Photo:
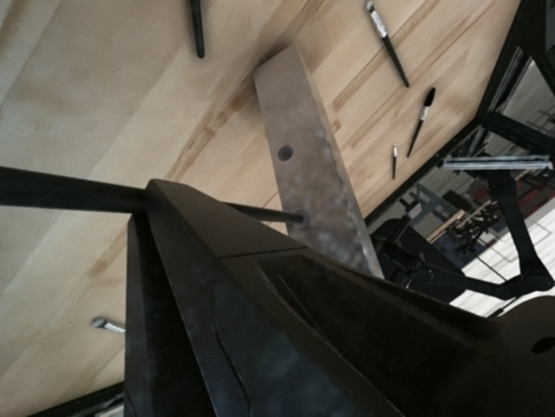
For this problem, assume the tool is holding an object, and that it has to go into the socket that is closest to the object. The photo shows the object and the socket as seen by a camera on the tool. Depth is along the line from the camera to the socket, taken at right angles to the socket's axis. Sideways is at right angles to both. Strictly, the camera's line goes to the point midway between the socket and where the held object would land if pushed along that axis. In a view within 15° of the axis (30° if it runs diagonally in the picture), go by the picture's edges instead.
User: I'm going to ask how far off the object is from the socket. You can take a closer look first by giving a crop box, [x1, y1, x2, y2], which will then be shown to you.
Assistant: [240, 170, 340, 270]
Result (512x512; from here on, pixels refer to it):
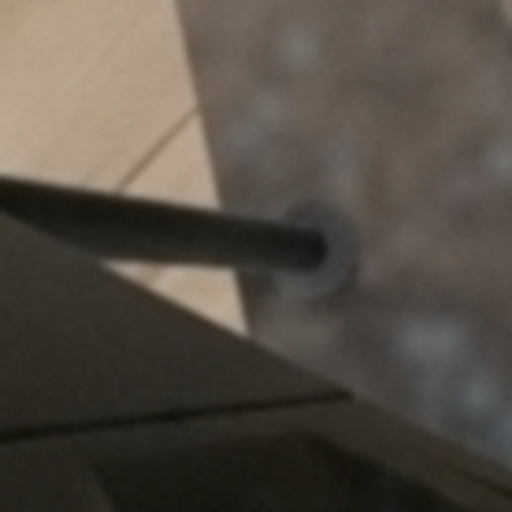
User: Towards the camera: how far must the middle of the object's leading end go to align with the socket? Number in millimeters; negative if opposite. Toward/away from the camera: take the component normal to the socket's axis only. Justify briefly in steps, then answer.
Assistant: Leading end at (316, 250), socket at (314, 247)
Gap along the axis ≈ 0.6 mm
Pushed straight in, it lands at (318, 251)
Its miss has a component of 5.4 px nearer to the camera
Scale that way ≈ 8.98 px/mm
Offset = 5.4 / 8.98 = 0.6 mm
Answer: -0.6
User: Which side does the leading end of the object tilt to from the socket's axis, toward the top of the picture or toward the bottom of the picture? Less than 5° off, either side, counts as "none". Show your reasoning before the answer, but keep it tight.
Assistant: Leading end at (316, 250)
30 mm back along its center line: (135, 231)
If it were straight, that would be at (166, 174)
The difference has a component of 64.8 px toward the bottom of the picture
At about 12.61 px/mm, that's 64.8 / 12.61 = 5.1 mm
Its tail end leans asin(5.1 / 30) = 10° that way, so its leading end points toward the top of the picture
Answer: Up
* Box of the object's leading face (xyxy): [297, 228, 335, 271]
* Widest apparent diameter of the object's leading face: 43 px
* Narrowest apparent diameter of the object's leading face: 38 px
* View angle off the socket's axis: 26°
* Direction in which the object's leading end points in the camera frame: [0.56, 0.09, 0.82]
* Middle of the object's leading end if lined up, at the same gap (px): (312, 246)
